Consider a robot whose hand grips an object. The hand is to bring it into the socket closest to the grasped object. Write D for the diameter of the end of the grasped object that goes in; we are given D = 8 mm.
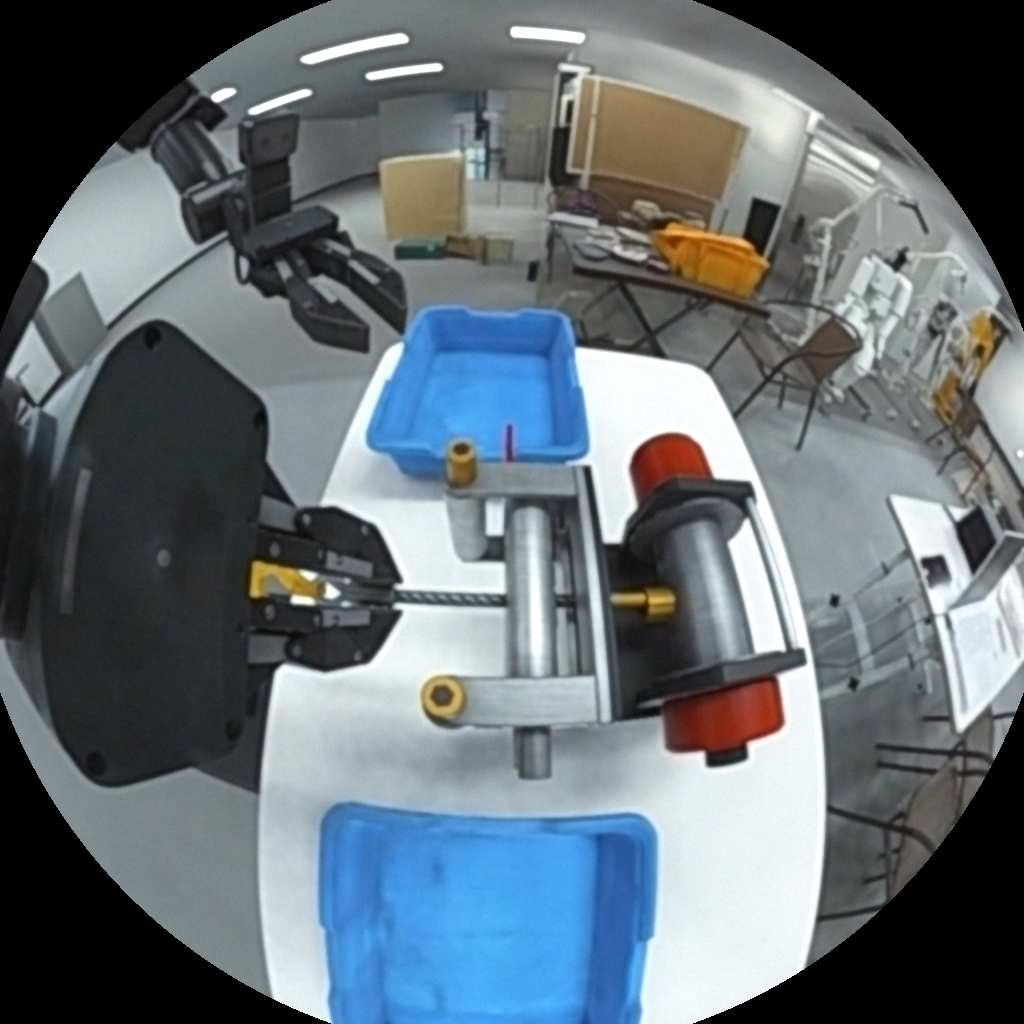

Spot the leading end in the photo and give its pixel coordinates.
(643, 599)
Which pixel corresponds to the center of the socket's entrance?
(642, 605)
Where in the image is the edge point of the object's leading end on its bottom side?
(643, 606)
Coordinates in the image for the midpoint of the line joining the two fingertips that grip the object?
(380, 595)
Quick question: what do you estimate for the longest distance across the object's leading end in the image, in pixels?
14 px
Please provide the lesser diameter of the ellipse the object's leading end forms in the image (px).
6 px
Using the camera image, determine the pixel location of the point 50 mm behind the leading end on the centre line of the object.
(560, 601)
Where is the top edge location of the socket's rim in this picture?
(642, 597)
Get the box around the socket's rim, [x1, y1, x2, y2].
[639, 597, 645, 613]
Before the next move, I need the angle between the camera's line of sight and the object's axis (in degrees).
65 deg
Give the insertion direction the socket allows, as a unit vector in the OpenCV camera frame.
[1.00, 0.02, 0.03]
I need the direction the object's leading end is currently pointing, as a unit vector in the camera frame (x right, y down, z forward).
[1.00, 0.04, 0.09]
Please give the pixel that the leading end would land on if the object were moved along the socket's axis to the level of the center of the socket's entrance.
(645, 599)
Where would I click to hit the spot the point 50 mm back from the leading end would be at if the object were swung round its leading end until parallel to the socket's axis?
(559, 601)
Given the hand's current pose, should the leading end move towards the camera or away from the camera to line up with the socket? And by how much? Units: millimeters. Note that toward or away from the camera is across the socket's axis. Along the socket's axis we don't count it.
Away, 4.3 mm
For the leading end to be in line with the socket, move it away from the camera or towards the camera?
Away
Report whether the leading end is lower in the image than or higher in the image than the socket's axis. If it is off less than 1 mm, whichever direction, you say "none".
Higher
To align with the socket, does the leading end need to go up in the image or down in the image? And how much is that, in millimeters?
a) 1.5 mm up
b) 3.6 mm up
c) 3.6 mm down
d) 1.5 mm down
c
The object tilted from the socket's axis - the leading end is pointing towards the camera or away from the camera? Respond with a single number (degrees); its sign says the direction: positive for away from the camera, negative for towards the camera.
+3
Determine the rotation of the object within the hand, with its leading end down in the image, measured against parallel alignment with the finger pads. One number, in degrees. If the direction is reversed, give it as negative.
0
